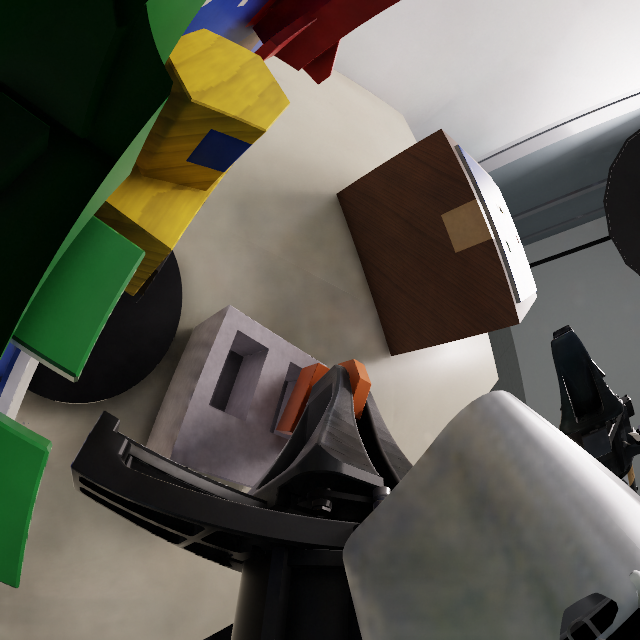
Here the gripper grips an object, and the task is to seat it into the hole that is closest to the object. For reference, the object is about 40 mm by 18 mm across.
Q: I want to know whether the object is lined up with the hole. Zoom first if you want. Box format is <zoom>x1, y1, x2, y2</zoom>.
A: <zoom>230, 300, 450, 520</zoom>
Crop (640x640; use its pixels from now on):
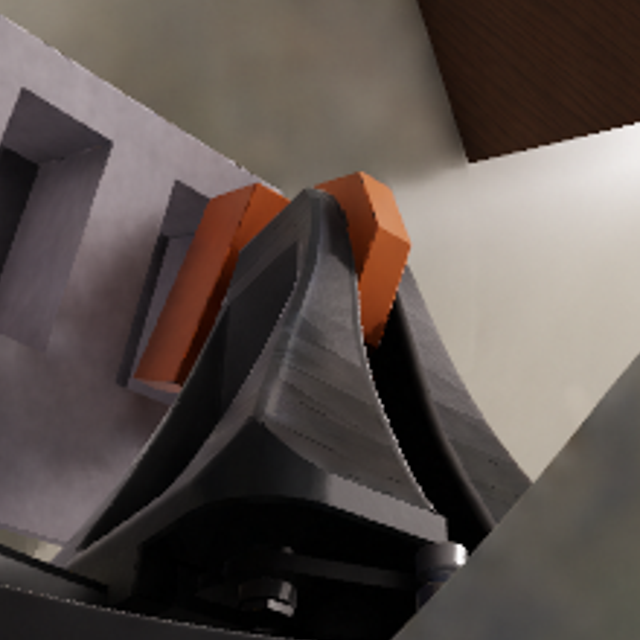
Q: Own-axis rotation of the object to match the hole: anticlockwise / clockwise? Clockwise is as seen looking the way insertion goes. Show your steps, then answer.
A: Across its leading end, its midline runs from (172, 396) to (246, 217)
Matched to the hole, that would run from (179, 399) to (239, 214)
So it's rolled about 5° clockwise
Final answer: anticlockwise
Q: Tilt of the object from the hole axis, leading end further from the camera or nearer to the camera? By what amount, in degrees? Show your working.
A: If it were straight, the object would be seen about 40° from end-on
It's seen about 24° from end-on
Its back end leans 40 - 24 = 16° nearer to the camera, so its leading end points further from the camera
Final answer: 16° further
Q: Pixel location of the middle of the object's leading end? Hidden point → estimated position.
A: (210, 305)
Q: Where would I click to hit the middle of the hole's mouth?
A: (188, 298)
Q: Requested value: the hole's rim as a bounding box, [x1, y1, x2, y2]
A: [114, 178, 252, 418]
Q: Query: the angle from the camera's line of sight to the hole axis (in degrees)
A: 38
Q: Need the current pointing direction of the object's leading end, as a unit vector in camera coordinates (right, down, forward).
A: [-0.46, 0.28, 0.85]
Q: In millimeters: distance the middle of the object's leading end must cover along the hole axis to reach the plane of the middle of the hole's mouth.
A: 4.8 mm
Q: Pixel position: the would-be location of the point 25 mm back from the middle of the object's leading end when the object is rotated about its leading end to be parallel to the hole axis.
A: (298, 296)
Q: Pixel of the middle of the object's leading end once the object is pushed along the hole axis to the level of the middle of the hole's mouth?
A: (195, 306)
